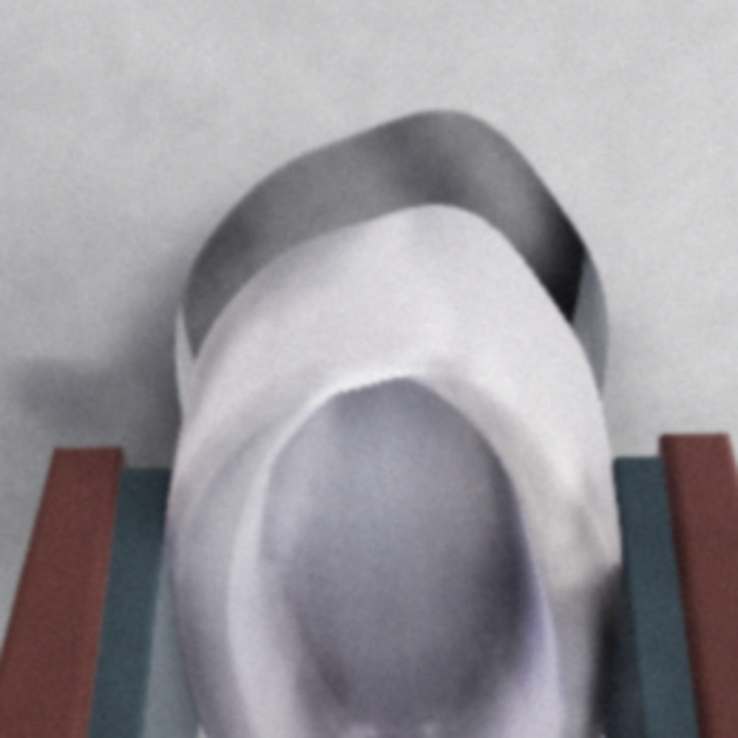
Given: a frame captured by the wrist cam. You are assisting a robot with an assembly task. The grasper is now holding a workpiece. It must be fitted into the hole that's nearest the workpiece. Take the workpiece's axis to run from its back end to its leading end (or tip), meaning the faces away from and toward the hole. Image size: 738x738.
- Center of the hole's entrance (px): (396, 406)
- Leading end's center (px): (397, 486)
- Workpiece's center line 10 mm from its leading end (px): (397, 597)
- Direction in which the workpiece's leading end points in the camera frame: [-0.01, -0.75, 0.66]
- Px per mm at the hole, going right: 14.4
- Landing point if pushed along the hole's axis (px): (390, 426)
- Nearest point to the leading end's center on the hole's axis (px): (403, 466)
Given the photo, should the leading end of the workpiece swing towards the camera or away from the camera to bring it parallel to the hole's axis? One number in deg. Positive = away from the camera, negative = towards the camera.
-2
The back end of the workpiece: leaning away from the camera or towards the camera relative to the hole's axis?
Towards
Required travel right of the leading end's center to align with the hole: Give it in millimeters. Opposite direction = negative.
+0.5
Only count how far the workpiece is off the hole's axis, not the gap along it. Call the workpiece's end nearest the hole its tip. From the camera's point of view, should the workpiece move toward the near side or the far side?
Toward the near side.
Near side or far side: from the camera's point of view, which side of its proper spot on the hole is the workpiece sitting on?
Far side
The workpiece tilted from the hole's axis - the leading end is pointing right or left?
Right
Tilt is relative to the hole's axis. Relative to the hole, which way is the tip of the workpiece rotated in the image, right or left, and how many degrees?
Right, 5 degrees
